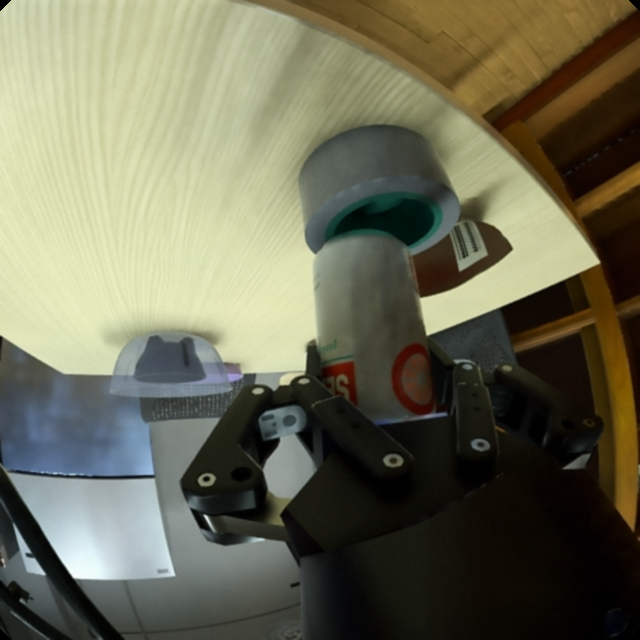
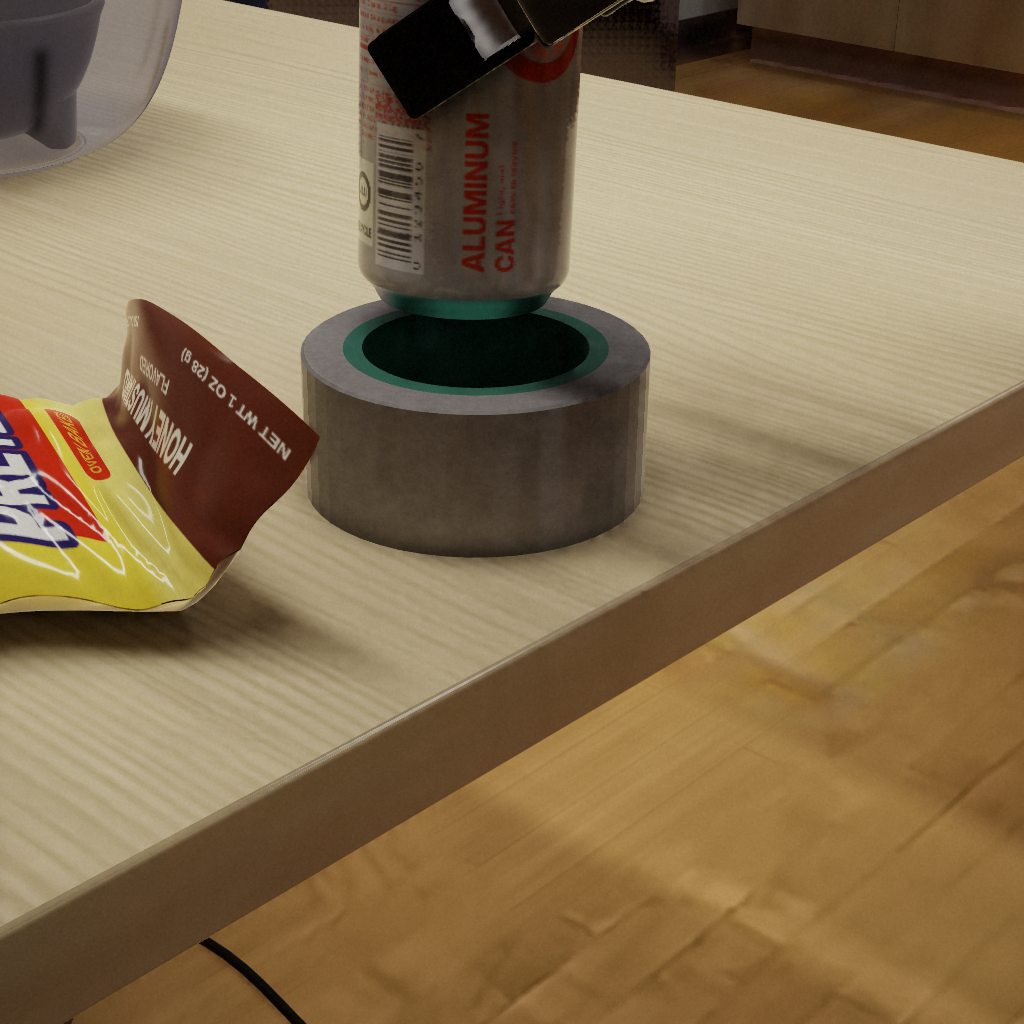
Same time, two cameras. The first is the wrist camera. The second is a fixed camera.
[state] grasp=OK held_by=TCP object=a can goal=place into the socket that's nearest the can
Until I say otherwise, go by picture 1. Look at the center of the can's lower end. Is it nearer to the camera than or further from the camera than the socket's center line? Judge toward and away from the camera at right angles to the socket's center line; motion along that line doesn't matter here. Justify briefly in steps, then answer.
Picture 1: leading end at (360, 250), socket at (384, 230)
Picture 2: leading end at (462, 297), socket at (475, 345)
Let g be the gap along the axis, d the offset away from picture 1's camera, and s the offset to the right in picture 1
s ≈ -16.9 mm
In picture 1 it looks 7.9 mm out along the axis: 0.86 g + 0.5 d + 0.03 s = 7.9
In picture 2 it looks -3.7 mm across the axis (right is positive): -1.0 d + 0.02 s = -3.7
Solving: g = 7.8 mm, d = 3.4 mm
So: Further

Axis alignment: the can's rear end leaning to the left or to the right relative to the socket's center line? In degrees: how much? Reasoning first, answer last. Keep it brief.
Leading end at (360, 250)
50 mm back along its center line: (370, 333)
If it were straight, that would be at (376, 333)
The difference has a component of 5.7 px to the left
At about 1.87 px/mm, that's 5.7 / 1.87 = 3.0 mm
Its rear end leans asin(3.0 / 50) = 3° that way, so its leading end points to the right
So: Left, 3°

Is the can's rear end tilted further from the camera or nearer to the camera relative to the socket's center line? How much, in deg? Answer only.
Nearer, 2°
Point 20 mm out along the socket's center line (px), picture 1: (392, 260)
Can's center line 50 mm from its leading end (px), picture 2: (468, 113)
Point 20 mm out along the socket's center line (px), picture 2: (476, 273)
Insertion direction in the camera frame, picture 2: [-0.01, 0.90, 0.43]
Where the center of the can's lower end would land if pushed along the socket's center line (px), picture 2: (462, 324)
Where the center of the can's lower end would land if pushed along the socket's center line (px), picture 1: (357, 239)
